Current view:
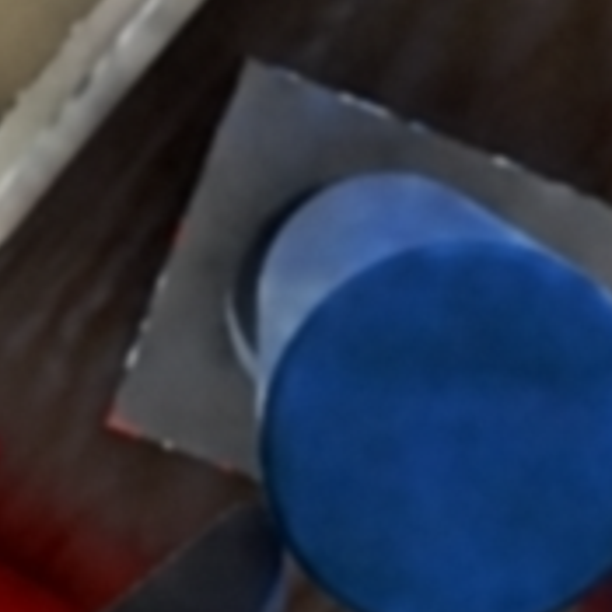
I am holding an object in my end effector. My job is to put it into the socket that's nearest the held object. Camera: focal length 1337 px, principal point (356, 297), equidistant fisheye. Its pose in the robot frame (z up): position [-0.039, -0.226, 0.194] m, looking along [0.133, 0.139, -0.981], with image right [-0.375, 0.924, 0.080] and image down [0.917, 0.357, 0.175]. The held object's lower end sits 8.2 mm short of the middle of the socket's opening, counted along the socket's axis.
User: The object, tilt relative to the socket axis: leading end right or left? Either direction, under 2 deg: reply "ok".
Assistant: ok
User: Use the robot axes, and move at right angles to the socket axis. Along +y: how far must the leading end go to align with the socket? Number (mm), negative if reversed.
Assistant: -2.1
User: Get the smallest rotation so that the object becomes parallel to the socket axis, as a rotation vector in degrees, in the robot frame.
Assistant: [0, 0, 0]
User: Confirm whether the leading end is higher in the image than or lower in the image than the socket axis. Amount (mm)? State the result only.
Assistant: higher, 1.9 mm
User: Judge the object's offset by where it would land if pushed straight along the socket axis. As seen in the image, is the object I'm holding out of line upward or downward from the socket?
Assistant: upward
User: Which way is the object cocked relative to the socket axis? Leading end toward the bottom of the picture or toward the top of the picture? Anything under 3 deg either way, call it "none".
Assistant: none
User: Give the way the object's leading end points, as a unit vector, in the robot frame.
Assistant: [0.01, 0.01, -1.00]
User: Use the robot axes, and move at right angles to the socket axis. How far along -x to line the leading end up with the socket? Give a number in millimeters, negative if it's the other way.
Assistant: -2.9
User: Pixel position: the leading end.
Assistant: (387, 302)
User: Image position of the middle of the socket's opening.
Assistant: (355, 305)
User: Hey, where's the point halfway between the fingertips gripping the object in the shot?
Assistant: (412, 572)
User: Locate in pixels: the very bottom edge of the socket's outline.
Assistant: (355, 429)
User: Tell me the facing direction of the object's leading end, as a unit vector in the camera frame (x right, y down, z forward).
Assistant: [-0.07, -0.16, 0.98]
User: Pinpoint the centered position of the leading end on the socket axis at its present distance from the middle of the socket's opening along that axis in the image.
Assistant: (361, 319)
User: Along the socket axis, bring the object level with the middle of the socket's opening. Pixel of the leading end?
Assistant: (380, 290)
